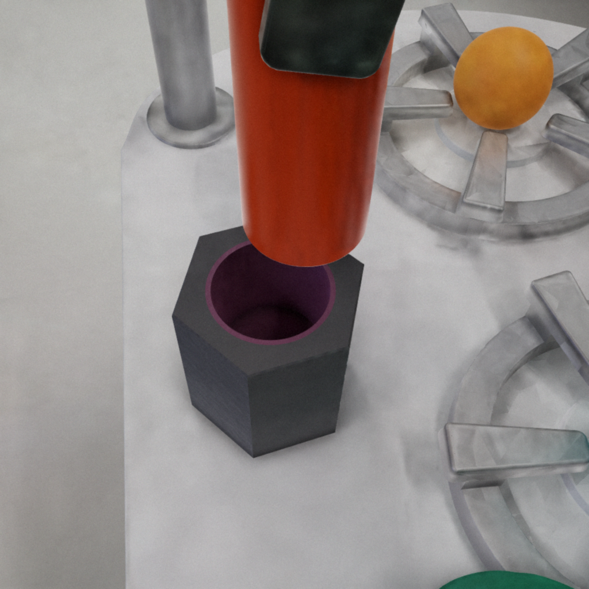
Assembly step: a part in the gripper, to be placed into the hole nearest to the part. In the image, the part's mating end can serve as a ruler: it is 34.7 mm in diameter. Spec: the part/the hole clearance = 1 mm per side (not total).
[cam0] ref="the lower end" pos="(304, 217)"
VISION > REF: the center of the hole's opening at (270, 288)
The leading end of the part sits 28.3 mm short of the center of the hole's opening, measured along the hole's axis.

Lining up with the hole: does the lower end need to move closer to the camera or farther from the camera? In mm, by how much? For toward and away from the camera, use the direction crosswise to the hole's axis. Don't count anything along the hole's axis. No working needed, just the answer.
4.6 mm closer

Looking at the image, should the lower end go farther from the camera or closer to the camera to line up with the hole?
closer

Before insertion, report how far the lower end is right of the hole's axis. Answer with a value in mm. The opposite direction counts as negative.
9.5

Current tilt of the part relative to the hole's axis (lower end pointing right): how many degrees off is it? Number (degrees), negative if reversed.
1

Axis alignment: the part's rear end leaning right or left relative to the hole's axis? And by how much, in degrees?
1 deg left

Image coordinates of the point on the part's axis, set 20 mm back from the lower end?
(306, 167)

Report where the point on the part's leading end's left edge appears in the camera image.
(242, 217)

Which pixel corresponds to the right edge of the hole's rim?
(330, 289)

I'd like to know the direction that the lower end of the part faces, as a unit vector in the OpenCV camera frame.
[-0.01, 0.56, 0.83]

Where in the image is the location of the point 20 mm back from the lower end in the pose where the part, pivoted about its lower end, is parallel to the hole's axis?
(307, 167)

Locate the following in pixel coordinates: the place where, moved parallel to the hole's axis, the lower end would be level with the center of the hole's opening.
(301, 276)
